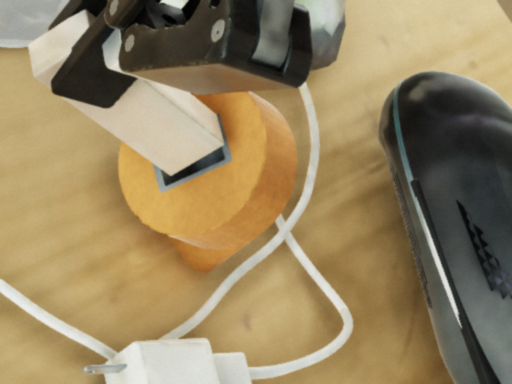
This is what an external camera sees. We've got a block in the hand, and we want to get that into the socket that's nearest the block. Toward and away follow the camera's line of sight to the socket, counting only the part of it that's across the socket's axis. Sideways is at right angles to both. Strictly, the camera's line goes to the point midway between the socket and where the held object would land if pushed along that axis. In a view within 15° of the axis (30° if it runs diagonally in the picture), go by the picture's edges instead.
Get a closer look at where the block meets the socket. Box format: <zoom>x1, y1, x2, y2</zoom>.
<zoom>80, 30, 290, 240</zoom>
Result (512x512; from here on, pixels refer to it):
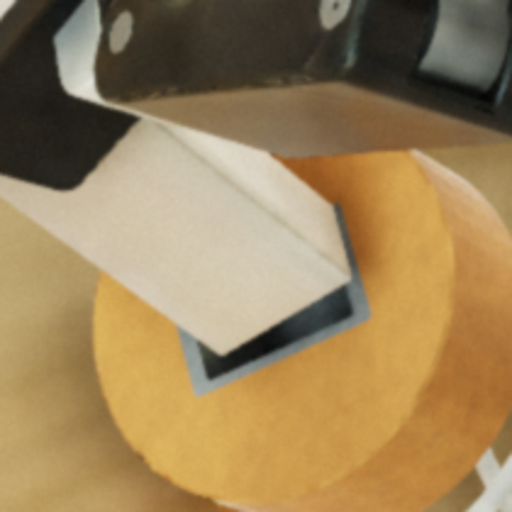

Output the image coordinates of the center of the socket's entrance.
[267, 300]

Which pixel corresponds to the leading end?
[277, 281]

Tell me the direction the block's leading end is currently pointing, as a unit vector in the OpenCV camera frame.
[0.53, 0.41, 0.75]

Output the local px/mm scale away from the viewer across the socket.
5.8

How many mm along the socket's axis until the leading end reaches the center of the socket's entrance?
5.8 mm

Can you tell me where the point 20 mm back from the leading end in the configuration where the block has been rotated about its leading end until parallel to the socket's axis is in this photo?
[208, 247]

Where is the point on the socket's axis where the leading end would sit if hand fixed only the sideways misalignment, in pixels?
[247, 290]

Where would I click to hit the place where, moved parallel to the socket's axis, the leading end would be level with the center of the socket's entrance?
[296, 291]

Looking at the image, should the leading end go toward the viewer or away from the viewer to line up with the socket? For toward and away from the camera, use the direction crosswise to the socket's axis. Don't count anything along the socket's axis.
away

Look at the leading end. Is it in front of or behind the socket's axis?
in front

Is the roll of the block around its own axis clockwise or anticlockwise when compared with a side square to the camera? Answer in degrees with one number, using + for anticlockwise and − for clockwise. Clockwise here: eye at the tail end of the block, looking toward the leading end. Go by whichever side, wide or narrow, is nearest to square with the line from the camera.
-29

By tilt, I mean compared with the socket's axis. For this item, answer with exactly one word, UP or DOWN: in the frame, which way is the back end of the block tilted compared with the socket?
UP

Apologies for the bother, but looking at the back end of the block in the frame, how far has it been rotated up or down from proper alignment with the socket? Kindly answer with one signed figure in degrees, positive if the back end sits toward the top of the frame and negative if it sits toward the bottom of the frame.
+8°

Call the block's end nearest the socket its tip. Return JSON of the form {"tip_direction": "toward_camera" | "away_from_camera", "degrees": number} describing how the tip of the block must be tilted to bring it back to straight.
{"tip_direction": "away_from_camera", "degrees": 12}

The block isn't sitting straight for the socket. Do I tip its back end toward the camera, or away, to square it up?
Toward

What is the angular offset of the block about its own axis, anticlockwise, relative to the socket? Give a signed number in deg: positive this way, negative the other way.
5

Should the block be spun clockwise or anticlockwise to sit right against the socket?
clockwise

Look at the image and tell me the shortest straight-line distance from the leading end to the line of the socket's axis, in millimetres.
4.9 mm
